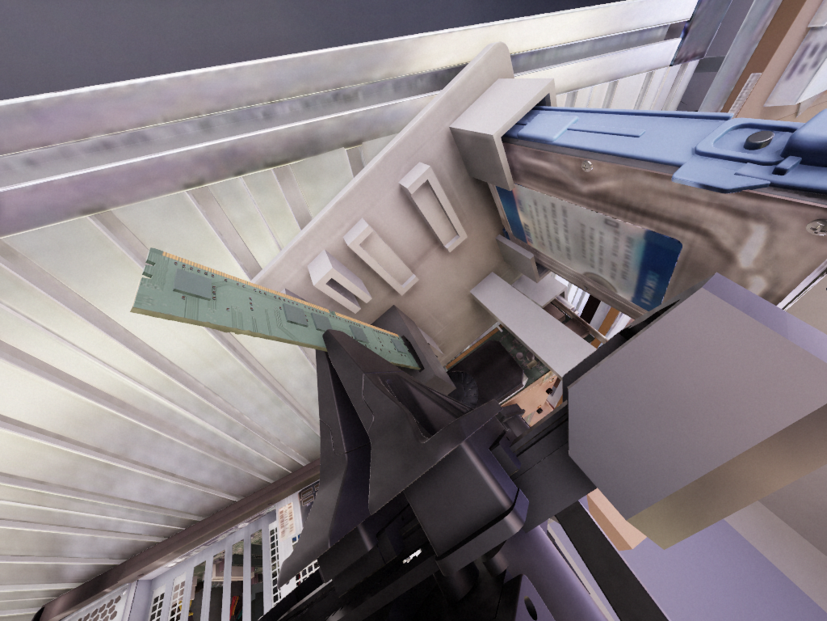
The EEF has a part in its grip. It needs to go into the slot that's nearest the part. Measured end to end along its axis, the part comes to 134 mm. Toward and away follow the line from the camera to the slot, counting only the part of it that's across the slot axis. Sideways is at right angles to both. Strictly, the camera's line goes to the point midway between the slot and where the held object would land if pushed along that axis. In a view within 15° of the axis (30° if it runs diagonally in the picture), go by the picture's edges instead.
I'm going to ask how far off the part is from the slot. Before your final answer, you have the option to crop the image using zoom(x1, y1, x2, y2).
zoom(210, 170, 460, 420)
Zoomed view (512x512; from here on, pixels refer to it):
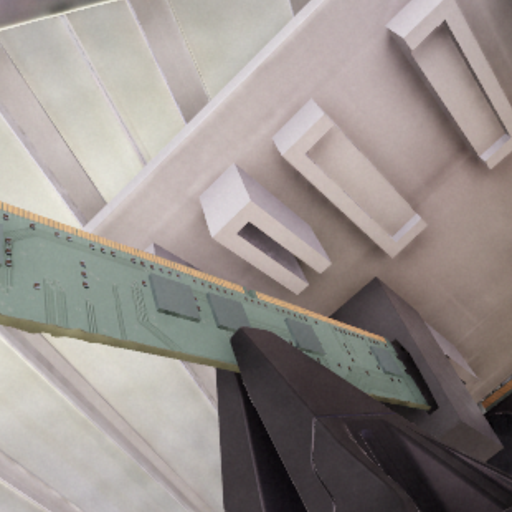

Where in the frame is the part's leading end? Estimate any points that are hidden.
[407, 372]

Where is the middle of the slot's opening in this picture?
[411, 374]

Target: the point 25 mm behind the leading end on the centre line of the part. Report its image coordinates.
[359, 358]

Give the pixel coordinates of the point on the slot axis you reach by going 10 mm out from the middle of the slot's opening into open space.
[395, 364]

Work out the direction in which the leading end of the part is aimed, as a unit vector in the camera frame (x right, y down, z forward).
[0.57, 0.29, 0.77]

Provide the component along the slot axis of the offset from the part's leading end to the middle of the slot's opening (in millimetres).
2.2 mm

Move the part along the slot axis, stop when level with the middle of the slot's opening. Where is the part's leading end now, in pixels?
[411, 374]

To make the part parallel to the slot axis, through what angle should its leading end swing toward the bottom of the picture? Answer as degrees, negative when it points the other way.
10

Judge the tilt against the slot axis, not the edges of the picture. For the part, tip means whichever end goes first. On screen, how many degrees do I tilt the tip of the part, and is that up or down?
10°, down
